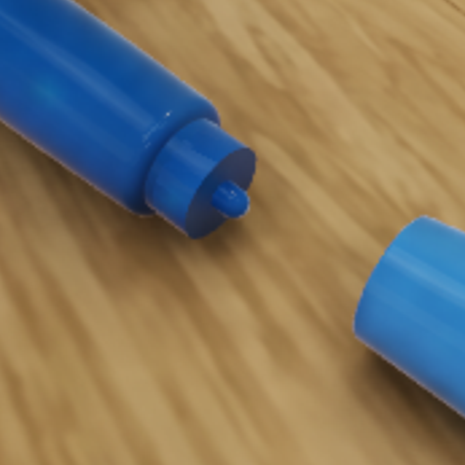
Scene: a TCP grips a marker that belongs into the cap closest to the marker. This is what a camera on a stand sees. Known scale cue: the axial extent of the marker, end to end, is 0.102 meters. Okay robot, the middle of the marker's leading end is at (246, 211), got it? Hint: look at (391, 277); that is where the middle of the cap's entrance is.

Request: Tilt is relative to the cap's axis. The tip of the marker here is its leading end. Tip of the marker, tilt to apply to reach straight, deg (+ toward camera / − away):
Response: 3.0°
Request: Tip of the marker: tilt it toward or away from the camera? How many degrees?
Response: Toward, 3.0°
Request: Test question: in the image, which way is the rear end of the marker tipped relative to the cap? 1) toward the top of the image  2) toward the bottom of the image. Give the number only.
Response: 1
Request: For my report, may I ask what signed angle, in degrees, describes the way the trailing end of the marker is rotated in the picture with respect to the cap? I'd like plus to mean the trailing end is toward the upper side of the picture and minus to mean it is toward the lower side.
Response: +5.1°
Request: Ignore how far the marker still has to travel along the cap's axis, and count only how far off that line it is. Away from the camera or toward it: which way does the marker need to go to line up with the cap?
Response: toward
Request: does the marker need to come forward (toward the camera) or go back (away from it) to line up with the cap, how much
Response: forward, 3.1 mm
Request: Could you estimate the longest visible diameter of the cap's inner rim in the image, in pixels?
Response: 126 px
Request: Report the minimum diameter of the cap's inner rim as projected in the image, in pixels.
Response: 35 px
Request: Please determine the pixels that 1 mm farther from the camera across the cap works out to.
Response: 2.7
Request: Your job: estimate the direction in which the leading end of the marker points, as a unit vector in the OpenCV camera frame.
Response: [0.75, 0.55, -0.37]
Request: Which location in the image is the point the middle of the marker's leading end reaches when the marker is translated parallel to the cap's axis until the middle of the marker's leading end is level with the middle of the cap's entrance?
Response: (390, 295)
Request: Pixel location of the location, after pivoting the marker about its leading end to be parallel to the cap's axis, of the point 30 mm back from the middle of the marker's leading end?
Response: (59, 102)
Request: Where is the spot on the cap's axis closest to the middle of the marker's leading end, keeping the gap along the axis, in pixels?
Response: (243, 192)
